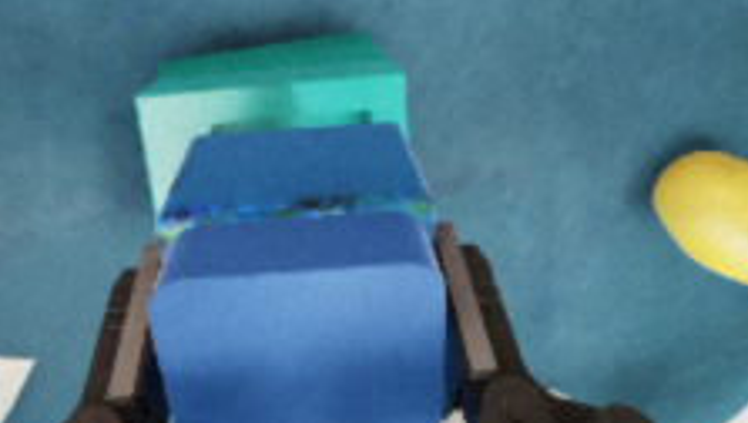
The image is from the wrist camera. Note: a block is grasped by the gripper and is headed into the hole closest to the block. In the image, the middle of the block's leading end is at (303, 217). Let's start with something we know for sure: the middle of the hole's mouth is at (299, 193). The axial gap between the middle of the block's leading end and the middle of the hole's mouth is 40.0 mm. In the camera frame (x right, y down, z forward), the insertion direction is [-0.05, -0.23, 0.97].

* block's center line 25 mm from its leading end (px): (303, 269)
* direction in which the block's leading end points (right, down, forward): [-0.04, -0.37, 0.93]
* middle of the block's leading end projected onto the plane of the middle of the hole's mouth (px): (301, 171)
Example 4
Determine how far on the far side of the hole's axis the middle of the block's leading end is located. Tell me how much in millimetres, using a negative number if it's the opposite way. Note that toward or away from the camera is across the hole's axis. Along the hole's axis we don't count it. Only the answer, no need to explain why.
-9.3
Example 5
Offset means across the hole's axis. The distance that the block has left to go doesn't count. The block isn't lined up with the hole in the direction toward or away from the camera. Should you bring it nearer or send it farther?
Farther
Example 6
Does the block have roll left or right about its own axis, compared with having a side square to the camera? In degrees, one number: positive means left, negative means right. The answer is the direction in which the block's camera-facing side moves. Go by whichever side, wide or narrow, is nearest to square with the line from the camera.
3.6
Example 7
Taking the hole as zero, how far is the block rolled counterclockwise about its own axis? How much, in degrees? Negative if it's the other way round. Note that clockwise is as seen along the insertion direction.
-0.8
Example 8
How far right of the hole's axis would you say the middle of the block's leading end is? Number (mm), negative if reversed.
1.2
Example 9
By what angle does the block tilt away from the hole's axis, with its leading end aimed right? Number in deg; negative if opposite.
0.7
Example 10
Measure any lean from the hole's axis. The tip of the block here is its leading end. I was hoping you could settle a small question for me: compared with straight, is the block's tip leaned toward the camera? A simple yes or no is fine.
Yes
